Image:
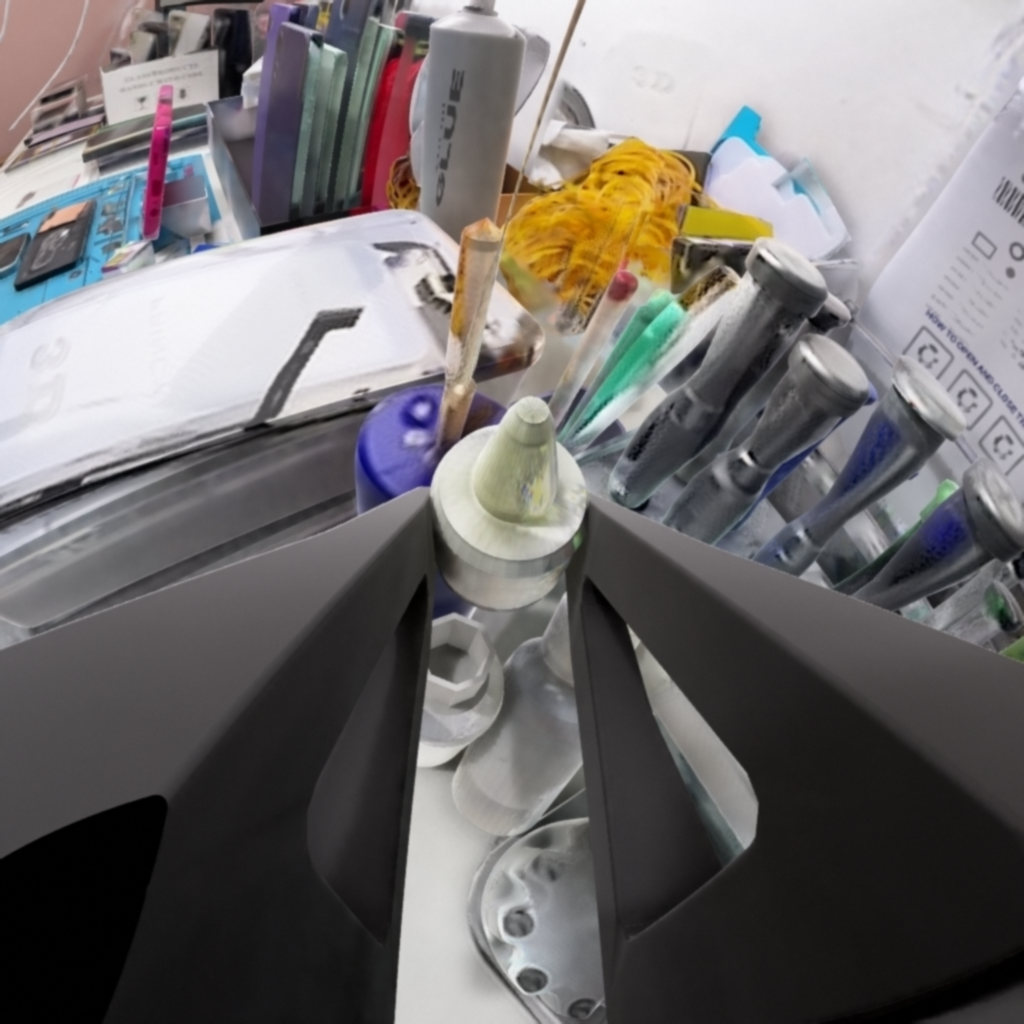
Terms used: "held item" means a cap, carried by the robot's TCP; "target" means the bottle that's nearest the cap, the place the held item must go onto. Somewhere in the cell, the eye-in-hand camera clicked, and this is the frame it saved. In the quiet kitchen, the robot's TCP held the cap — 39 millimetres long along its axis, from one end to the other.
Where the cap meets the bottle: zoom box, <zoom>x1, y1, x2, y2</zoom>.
<zoom>250, 350, 780, 880</zoom>
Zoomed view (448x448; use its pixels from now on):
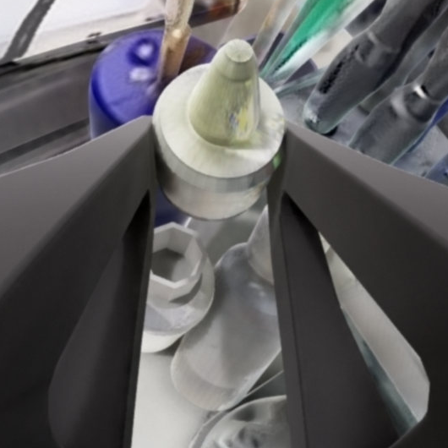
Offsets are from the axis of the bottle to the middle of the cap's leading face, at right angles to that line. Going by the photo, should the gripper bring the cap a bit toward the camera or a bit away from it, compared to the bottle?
A bit toward the camera, 8.9 mm.
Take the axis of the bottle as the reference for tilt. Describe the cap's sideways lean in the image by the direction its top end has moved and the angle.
Left, 4°
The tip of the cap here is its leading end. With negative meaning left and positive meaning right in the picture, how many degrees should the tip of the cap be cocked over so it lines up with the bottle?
-4°
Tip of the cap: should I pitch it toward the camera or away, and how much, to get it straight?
Toward, 8°
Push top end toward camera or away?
away
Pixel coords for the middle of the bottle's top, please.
(173, 254)
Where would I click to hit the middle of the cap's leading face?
(210, 168)
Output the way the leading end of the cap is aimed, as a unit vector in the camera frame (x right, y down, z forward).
[-0.09, 0.44, 0.89]
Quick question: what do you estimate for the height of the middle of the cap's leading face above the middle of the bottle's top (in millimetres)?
33.1 mm
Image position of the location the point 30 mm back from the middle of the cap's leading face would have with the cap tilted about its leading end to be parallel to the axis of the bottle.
(249, 70)
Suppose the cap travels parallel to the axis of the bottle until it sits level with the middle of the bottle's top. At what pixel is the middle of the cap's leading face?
(186, 226)
